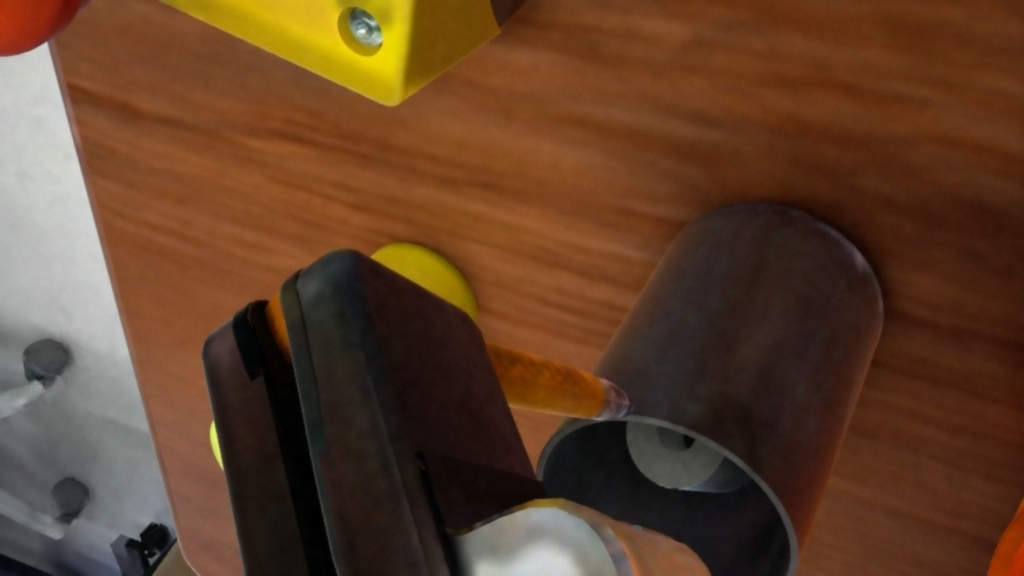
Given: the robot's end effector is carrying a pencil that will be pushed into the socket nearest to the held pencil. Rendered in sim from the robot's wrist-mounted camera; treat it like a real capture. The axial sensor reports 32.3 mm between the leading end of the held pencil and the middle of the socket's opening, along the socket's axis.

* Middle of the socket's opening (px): (676, 431)
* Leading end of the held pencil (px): (623, 404)
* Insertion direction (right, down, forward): [0.53, 0.18, 0.83]
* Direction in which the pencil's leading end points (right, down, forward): [0.47, 0.18, 0.87]
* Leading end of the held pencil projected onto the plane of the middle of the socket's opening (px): (712, 424)
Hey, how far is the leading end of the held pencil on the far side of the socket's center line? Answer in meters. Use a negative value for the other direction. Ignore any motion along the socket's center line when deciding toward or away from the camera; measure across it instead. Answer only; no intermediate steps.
-0.0060
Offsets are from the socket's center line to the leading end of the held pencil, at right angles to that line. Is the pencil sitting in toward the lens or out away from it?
in
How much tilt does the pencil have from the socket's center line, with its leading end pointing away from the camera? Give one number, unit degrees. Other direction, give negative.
4
